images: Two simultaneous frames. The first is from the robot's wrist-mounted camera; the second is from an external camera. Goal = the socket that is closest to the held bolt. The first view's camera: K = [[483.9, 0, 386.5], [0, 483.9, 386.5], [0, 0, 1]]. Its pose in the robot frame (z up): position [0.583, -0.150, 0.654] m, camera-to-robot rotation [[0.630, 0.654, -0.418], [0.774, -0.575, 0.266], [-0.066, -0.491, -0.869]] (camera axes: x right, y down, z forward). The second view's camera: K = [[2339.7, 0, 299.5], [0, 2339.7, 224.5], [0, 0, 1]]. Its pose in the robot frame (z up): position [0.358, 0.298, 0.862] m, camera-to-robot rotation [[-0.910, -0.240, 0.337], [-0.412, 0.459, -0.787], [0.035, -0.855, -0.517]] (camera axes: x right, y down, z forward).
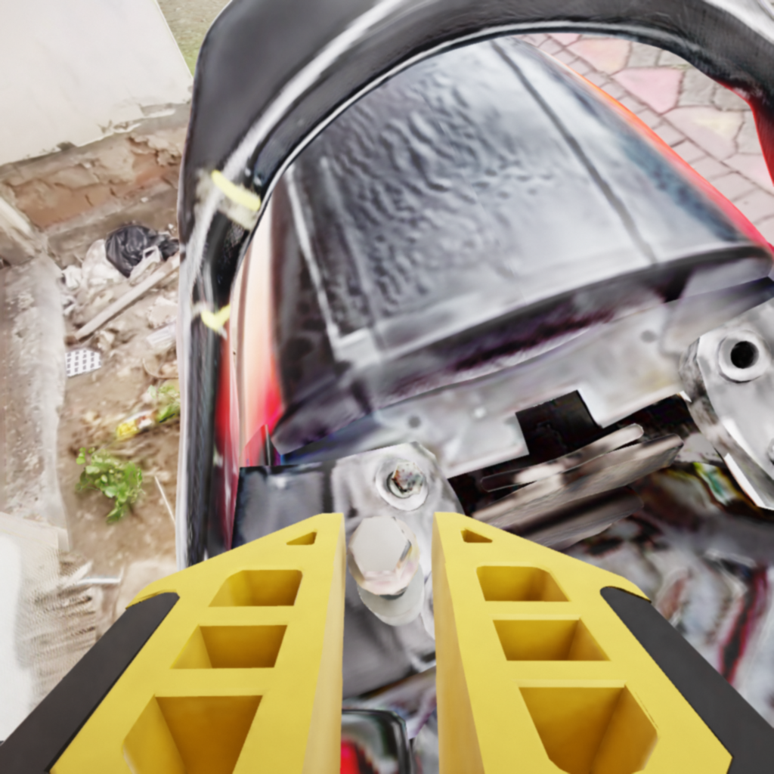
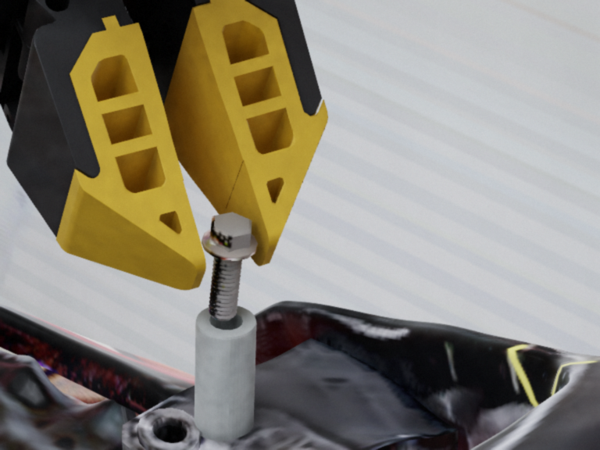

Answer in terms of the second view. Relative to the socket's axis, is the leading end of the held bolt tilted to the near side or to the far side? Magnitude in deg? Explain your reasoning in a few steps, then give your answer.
If it were straight, the held bolt would be seen about 57° from end-on
It's seen about 55° from end-on
Its tail end leans 57 - 55 = 2° to the near side, so its leading end points to the far side
Answer: Far side, 2 deg
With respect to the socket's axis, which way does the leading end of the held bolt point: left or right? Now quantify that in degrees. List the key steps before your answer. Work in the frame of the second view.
Leading end at (222, 314)
20 mm back along its center line: (228, 248)
If it were straight, that would be at (223, 246)
The difference has a component of 4.5 px right
At about 4.07 px/mm, that's 4.5 / 4.07 = 1.1 mm
Its tail end leans asin(1.1 / 20) = 3° that way, so its leading end points left
Answer: Left, 3 deg
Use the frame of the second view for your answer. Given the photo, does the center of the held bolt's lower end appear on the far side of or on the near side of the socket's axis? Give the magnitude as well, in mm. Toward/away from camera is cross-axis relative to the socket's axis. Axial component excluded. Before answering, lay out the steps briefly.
Leading end at (222, 314), socket at (226, 320)
Gap along the axis ≈ 2.0 mm
Pushed straight in, it lands at (222, 321)
Its miss has a component of 0.8 px to the near side
Scale that way ≈ 2.2 px/mm
Offset = 0.8 / 2.2 = 0.4 mm
Answer: Near side, 0.4 mm
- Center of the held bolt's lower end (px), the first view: (394, 578)
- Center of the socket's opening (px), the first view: (390, 579)
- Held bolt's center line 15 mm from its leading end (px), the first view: (387, 563)
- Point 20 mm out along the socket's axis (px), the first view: (383, 564)
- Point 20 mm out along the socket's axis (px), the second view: (227, 252)
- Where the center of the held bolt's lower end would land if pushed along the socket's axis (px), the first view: (394, 579)
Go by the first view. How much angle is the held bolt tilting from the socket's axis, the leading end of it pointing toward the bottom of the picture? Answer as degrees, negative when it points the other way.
3
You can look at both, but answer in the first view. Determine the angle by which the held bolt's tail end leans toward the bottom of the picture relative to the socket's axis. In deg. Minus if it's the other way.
-3
